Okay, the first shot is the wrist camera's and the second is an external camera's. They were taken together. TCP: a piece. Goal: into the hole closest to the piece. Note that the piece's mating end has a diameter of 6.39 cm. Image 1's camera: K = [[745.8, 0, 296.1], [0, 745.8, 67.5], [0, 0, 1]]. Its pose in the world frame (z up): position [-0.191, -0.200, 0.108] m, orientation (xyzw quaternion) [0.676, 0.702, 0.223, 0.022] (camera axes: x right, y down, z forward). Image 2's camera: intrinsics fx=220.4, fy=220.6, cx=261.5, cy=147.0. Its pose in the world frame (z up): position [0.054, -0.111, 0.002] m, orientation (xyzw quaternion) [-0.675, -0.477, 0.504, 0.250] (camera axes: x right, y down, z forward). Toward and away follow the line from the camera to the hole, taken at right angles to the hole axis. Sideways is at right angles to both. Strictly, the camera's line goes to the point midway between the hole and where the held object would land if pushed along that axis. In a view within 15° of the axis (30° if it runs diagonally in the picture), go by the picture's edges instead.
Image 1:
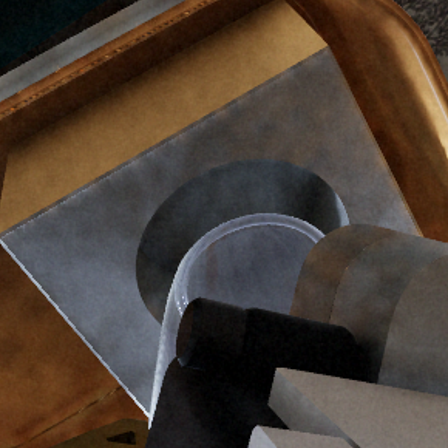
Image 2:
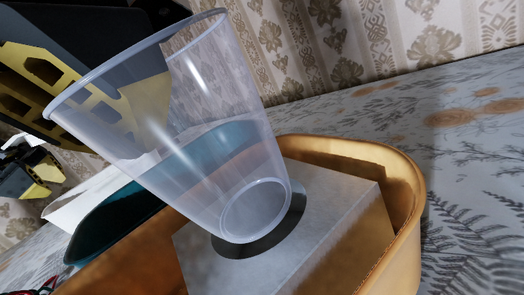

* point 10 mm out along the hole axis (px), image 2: x=249, y=199
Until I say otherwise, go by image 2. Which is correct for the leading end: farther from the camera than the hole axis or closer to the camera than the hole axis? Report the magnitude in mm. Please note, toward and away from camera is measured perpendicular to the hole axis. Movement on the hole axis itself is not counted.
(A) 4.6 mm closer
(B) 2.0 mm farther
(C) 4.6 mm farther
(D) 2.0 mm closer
A
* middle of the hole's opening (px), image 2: x=256, y=211
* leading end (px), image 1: x=256, y=279
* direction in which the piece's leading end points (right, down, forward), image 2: [0.48, 0.77, 0.42]
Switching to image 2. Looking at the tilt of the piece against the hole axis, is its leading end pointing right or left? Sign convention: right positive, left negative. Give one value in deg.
+4
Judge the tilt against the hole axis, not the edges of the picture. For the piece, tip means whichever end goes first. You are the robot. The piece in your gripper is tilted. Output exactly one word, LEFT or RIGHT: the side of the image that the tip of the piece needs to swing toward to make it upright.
LEFT
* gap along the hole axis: 5.8 mm
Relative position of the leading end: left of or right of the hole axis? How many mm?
0.3 mm right
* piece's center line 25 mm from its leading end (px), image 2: x=233, y=178
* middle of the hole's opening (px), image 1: x=247, y=257
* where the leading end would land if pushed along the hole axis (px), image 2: x=259, y=214
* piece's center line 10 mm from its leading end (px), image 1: x=262, y=302
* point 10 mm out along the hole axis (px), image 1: x=254, y=276
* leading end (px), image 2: x=255, y=207
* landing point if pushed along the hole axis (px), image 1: x=252, y=268
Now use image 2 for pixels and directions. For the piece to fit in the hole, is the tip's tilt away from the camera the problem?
Yes
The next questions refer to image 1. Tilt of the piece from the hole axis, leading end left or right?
right
